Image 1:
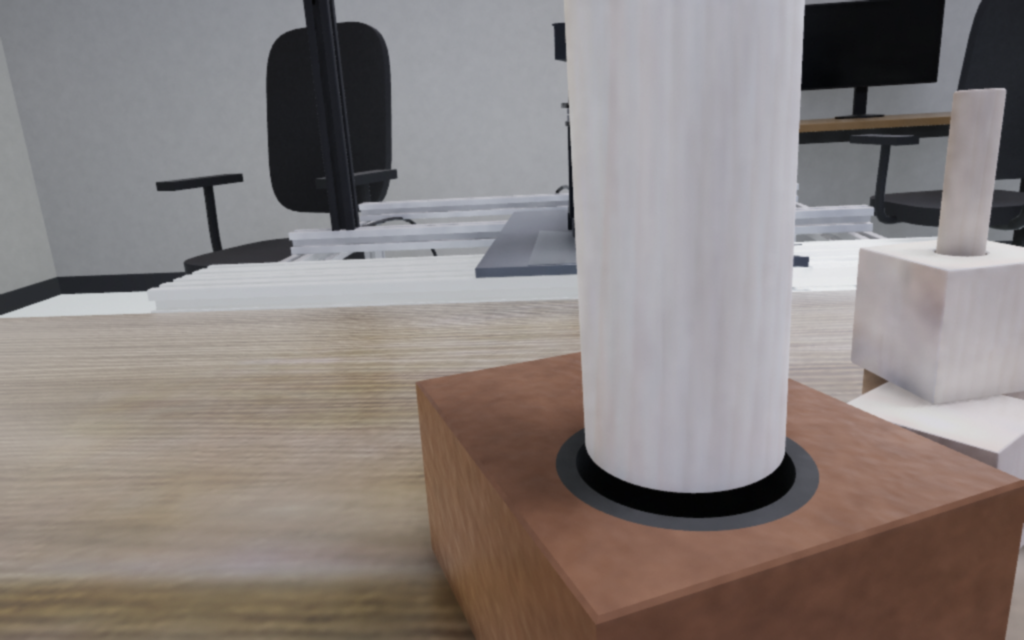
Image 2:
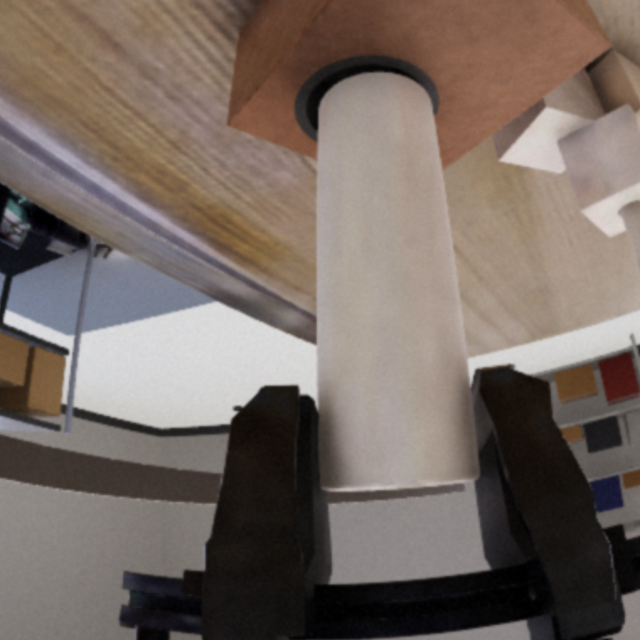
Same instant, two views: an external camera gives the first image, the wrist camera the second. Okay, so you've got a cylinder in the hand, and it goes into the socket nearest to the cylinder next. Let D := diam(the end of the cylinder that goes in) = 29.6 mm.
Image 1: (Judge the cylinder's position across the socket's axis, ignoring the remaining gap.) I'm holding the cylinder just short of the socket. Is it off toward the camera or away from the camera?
It's off away from the camera.
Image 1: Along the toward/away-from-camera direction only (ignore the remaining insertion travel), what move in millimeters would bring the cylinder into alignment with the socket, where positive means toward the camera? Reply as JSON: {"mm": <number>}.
{"mm": 2}
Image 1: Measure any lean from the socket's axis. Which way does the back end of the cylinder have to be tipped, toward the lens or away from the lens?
Away from the lens
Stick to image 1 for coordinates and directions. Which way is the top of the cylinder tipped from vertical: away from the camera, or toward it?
toward
